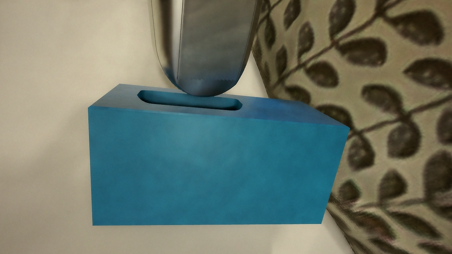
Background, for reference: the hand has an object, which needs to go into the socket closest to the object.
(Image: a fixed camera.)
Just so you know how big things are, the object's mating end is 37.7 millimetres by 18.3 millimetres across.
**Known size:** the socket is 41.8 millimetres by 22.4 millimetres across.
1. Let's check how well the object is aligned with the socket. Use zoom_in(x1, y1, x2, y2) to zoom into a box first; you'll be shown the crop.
zoom_in(90, 0, 330, 240)
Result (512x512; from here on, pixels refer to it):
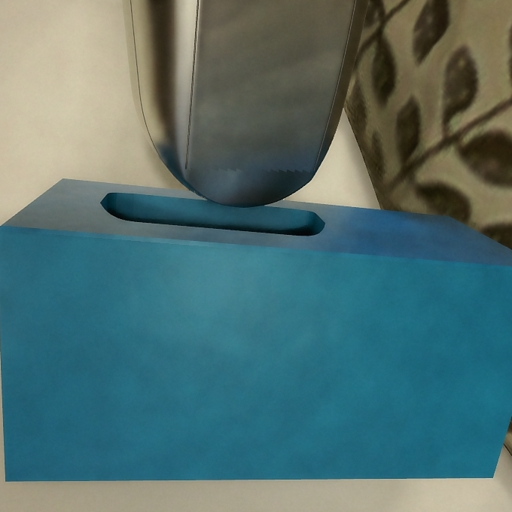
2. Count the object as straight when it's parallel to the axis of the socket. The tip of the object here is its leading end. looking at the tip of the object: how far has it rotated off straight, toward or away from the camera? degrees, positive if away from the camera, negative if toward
+6°
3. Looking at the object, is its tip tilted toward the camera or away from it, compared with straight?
away
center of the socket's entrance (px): (217, 213)
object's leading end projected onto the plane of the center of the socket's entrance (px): (234, 216)
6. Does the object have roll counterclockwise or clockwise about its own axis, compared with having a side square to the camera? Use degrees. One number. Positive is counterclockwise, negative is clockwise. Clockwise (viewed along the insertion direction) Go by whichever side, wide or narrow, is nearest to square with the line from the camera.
23
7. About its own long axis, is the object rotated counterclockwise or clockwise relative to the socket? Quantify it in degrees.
counterclockwise, 17°
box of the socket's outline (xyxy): [102, 192, 325, 235]
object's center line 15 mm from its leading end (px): (243, 116)
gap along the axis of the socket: 3.0 mm
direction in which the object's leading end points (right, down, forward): [-0.13, 0.91, 0.40]
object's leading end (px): (235, 200)
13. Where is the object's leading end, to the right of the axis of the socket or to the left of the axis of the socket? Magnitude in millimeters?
right, 3.1 mm
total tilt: 6°
